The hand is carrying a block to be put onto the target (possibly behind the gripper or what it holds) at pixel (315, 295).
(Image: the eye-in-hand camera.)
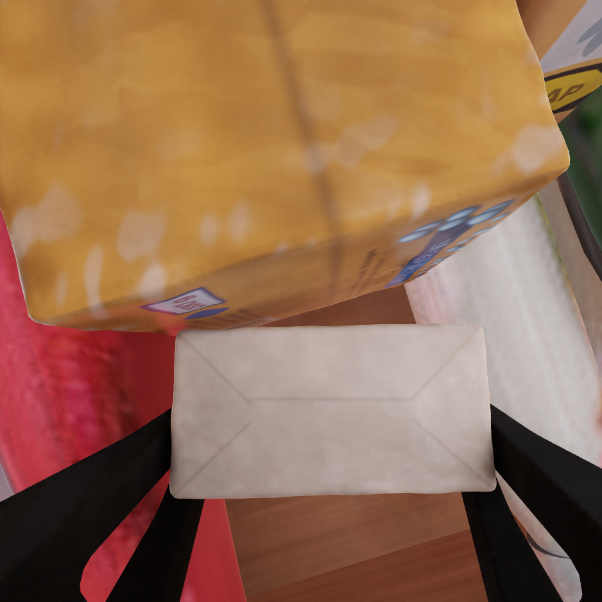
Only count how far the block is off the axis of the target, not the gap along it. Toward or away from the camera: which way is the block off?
Away from the camera

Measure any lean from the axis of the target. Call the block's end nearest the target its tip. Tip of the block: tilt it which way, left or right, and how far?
15° to the left

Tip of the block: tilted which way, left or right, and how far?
15° to the right

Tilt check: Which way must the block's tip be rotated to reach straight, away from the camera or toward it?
The tip must be rotated 5° toward the camera.

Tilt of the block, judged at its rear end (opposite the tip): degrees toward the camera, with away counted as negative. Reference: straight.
5°

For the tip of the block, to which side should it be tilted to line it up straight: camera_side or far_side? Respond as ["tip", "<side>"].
["tip", "camera_side"]
